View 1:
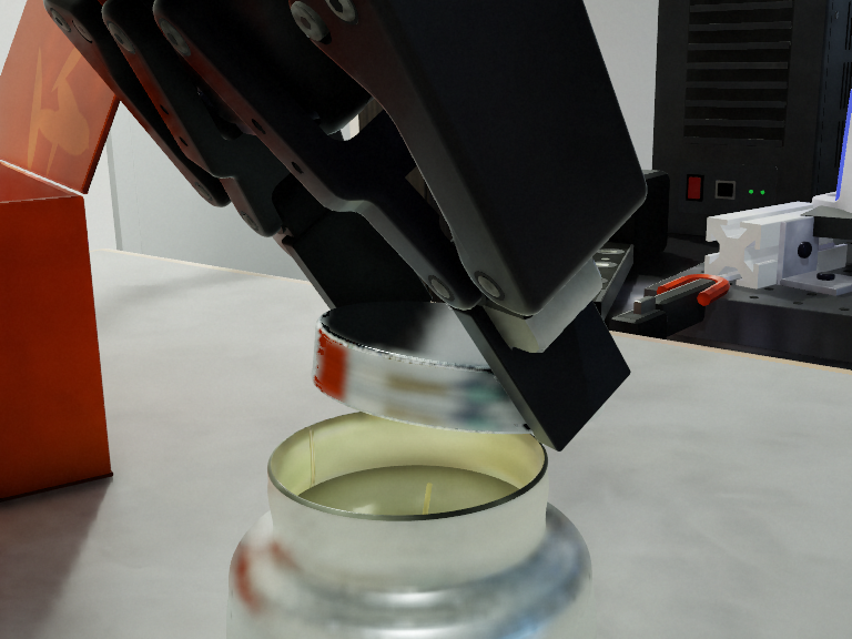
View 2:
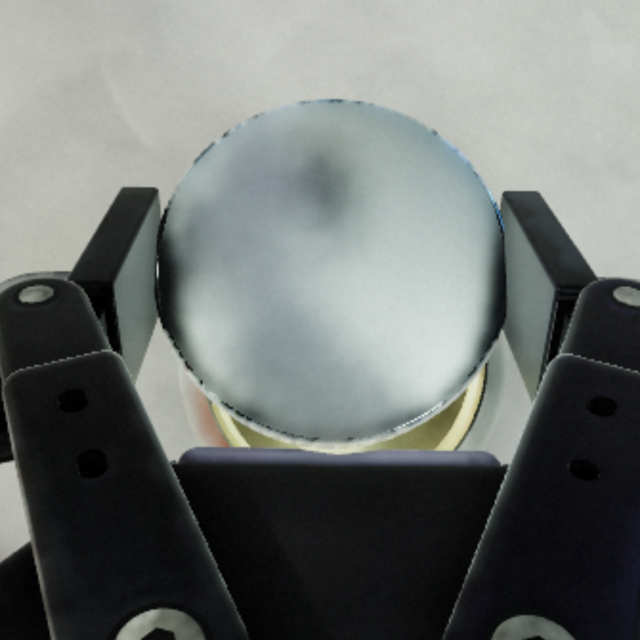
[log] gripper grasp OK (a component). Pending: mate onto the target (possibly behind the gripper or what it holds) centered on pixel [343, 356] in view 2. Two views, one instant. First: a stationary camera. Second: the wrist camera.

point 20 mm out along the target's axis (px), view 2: (345, 356)
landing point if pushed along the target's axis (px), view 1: (458, 435)
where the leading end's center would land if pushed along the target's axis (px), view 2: (331, 283)
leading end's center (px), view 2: (331, 278)
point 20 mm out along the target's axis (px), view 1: (405, 365)
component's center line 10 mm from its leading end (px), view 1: (462, 343)
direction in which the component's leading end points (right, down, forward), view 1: [-0.10, 0.98, 0.20]
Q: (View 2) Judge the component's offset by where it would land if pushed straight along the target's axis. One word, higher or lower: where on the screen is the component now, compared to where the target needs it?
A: higher
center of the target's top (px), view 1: (407, 455)
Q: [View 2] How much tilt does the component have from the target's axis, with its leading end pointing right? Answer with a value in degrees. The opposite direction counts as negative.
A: -1
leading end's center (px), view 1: (457, 387)
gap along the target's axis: 11.3 mm
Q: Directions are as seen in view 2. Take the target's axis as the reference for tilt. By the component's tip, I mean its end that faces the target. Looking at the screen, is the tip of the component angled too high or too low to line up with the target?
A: Too low
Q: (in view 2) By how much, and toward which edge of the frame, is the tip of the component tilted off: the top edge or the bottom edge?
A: 7° toward the bottom edge
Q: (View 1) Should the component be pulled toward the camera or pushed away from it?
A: pulled
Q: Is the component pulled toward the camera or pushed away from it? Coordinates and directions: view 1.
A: pushed
